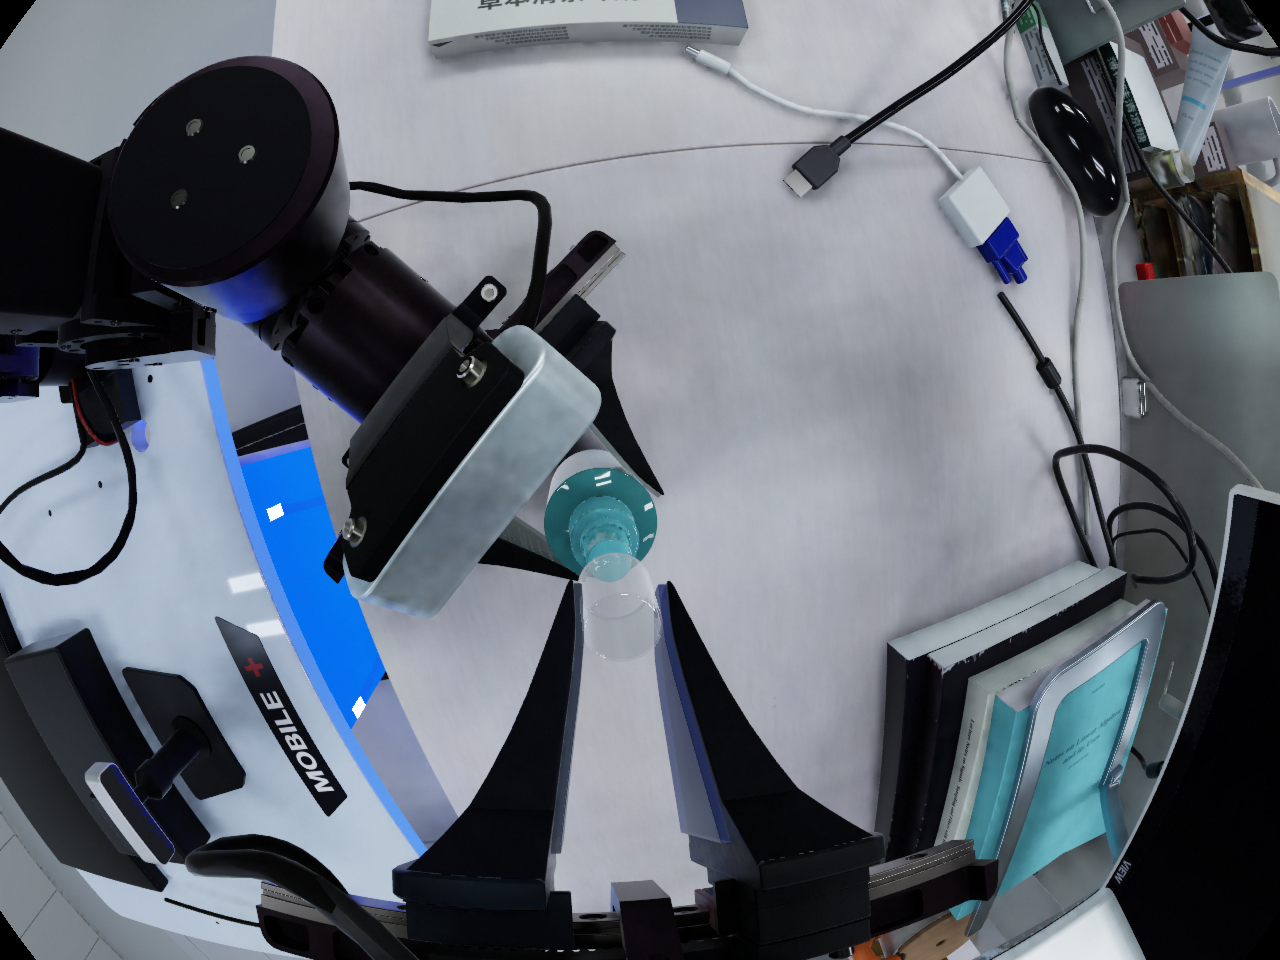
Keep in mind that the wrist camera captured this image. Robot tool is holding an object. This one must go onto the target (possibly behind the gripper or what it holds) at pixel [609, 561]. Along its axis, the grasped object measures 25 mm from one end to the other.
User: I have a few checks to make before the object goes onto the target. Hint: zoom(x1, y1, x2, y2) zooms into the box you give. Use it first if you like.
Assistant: zoom(550, 510, 690, 650)
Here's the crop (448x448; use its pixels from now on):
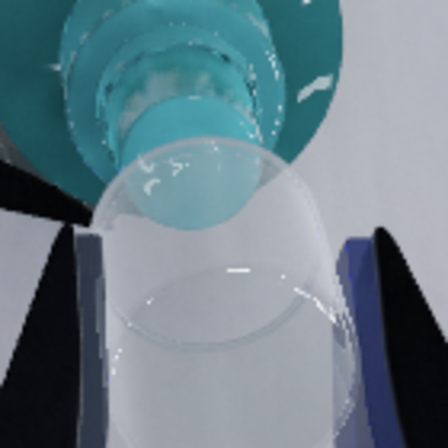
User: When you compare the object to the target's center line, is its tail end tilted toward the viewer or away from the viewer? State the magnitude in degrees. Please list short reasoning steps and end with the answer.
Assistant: Leading end at (206, 245)
20 mm back along its center line: (227, 350)
If it were straight, that would be at (225, 341)
The difference has a component of 9.6 px away from the viewer
At about 11.73 px/mm, that's 9.6 / 11.73 = 0.8 mm
Its tail end leans asin(0.8 / 20) = 2° that way, so its leading end points toward the viewer
Final answer: 2° away
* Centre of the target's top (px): (191, 165)
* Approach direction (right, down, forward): [-0.12, -0.18, 0.98]
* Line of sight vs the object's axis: 24°
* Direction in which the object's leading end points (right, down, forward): [-0.13, -0.22, 0.97]
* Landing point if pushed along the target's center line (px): (189, 162)
